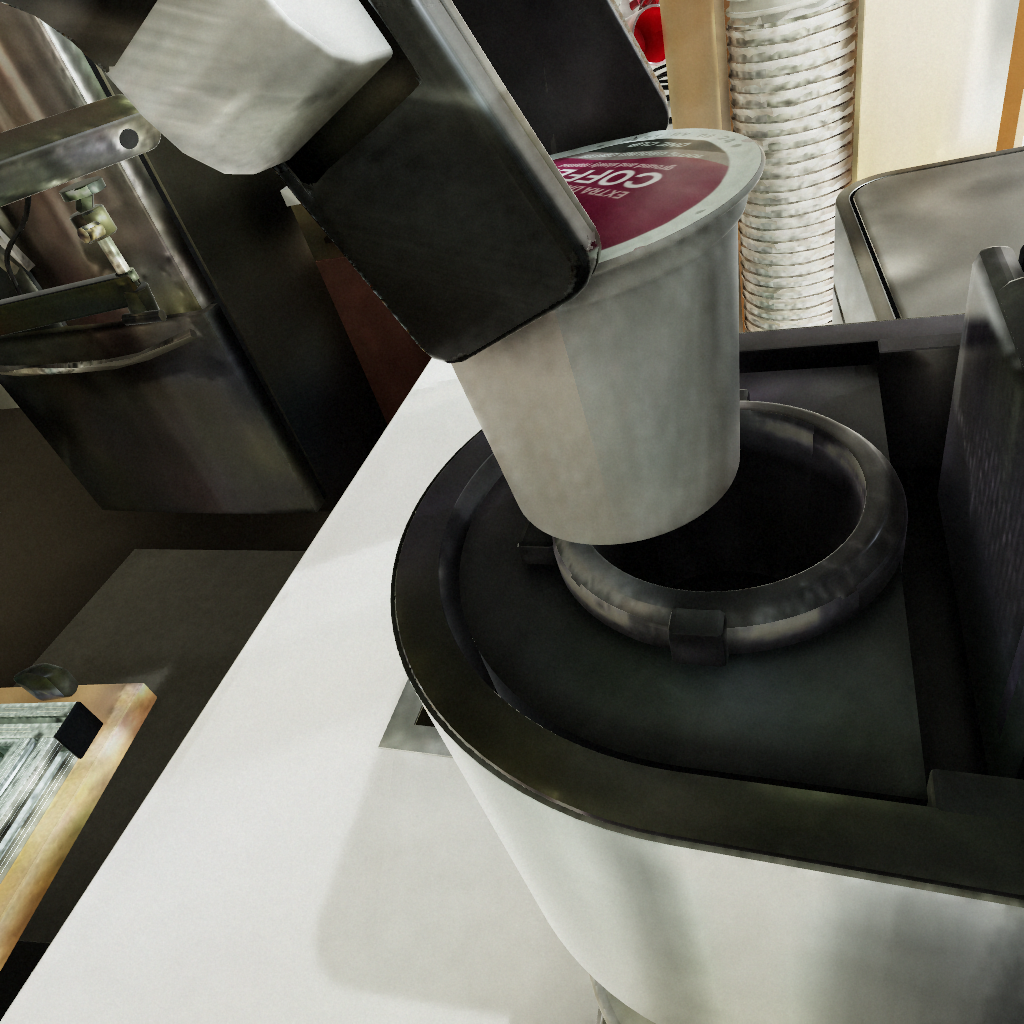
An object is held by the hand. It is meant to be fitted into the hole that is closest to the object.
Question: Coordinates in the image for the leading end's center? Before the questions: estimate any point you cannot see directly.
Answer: (624, 470)
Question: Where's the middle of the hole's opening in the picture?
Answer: (714, 487)
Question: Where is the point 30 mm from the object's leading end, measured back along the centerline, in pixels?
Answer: (585, 304)
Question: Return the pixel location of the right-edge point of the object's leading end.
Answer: (739, 449)
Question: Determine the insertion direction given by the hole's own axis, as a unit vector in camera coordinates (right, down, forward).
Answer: [0.25, 0.74, 0.62]
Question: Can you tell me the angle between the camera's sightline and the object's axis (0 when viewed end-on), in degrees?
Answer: 53°
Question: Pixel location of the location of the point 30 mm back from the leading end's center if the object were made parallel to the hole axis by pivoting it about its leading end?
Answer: (590, 305)
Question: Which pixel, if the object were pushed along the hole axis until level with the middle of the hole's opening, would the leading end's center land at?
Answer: (630, 500)
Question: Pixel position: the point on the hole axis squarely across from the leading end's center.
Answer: (711, 456)
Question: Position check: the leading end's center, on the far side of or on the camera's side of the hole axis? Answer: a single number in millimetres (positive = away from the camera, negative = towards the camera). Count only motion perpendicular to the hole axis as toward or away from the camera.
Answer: 0
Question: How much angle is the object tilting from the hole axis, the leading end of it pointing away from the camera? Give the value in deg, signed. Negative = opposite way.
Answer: -1
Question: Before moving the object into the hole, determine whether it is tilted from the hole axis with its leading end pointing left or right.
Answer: right
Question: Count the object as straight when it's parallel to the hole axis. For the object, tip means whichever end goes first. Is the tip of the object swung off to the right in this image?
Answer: Yes.
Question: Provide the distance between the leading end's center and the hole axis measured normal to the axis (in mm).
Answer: 14 mm
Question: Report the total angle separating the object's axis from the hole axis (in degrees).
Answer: 2°
